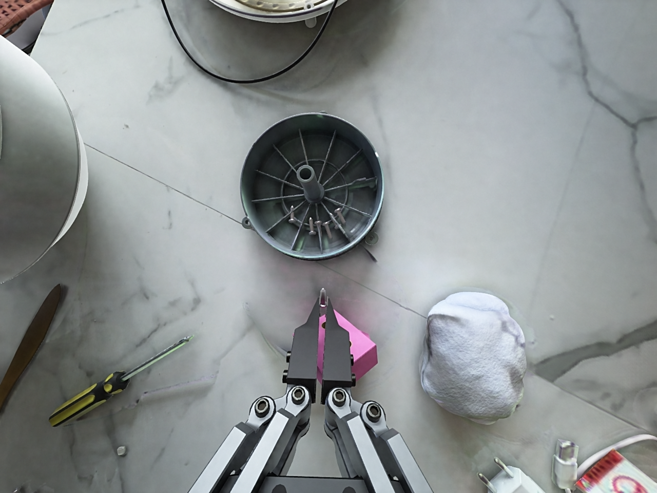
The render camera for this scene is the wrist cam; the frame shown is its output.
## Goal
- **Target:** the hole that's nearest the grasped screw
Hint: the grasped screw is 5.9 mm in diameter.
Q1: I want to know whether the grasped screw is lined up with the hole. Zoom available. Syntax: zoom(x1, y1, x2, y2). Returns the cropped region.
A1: zoom(270, 240, 370, 340)
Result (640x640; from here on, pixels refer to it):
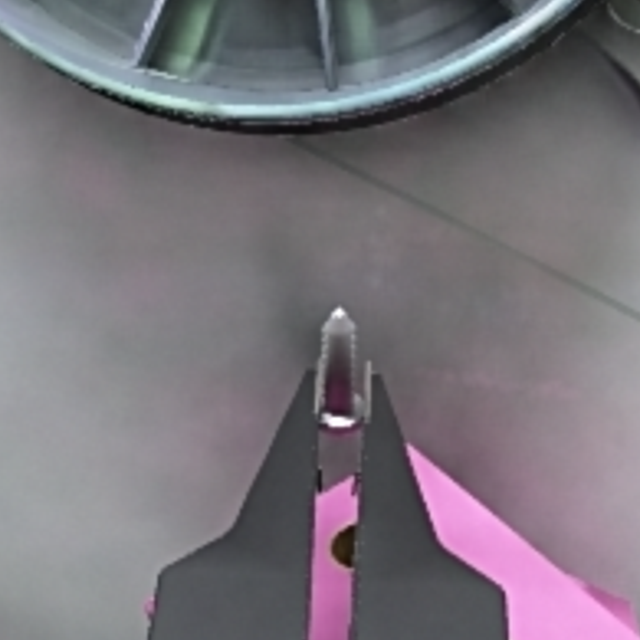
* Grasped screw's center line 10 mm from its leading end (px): (339,350)
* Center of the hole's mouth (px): (361,544)
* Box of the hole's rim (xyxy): [331, 522, 391, 568]

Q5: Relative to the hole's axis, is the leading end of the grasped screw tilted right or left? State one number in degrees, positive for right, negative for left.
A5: -9

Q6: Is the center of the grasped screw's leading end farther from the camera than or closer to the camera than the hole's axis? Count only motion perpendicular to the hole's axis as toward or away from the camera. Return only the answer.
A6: Farther
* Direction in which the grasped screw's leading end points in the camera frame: [-0.01, 0.90, 0.44]
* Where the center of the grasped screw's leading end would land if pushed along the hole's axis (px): (359,522)
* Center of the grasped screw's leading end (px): (339,423)
